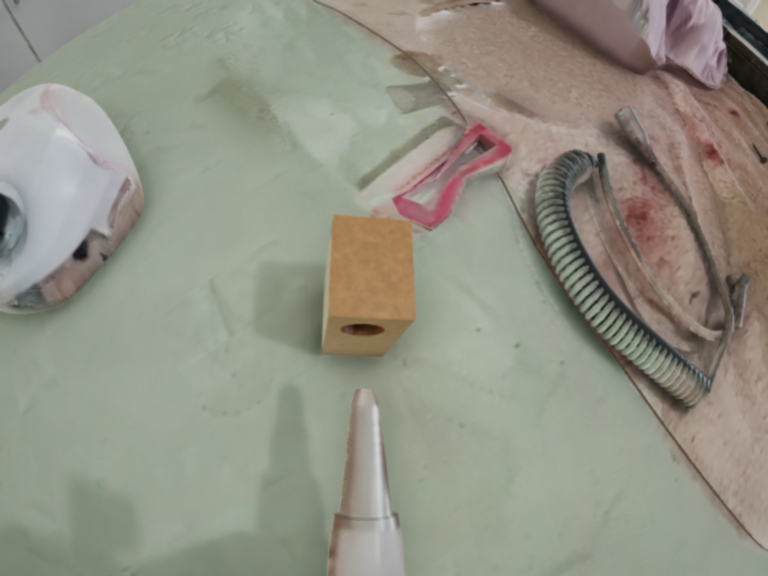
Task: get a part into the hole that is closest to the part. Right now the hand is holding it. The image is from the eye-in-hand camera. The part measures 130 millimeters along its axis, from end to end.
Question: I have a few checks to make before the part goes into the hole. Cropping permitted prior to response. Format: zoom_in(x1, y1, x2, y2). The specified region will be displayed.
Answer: zoom_in(220, 276, 520, 576)
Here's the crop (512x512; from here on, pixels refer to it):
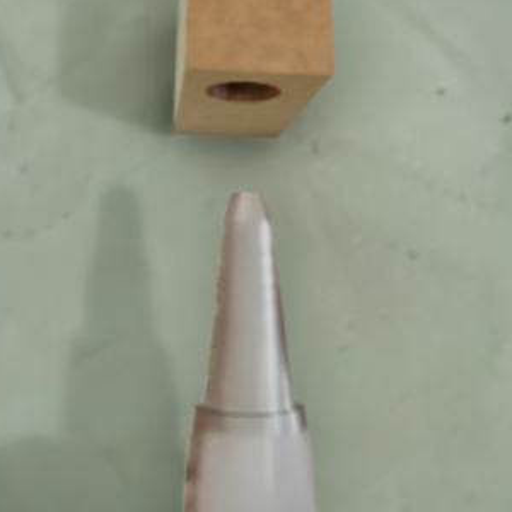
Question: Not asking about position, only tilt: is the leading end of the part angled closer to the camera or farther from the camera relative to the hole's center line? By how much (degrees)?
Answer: 1 degree closer
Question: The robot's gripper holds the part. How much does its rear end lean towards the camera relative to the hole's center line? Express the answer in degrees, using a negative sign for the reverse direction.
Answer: -1
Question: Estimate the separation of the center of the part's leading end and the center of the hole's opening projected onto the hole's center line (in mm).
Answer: 18
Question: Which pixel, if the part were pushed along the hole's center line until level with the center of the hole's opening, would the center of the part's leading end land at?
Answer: (247, 87)
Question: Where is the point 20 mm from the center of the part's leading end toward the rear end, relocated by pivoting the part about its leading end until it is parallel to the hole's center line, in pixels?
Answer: (247, 315)
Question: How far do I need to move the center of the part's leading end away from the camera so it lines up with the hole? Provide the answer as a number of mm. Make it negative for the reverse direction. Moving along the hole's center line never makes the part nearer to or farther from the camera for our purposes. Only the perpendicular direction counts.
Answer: 3
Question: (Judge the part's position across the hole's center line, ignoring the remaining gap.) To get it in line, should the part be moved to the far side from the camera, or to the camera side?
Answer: To the far side from the camera, 3 mm.
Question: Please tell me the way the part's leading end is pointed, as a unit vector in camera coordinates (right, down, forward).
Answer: [-0.01, -0.93, 0.37]
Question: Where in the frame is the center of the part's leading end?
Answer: (247, 193)
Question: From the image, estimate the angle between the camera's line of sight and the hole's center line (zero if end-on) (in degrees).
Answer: 74
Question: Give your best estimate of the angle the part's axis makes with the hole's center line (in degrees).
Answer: 1
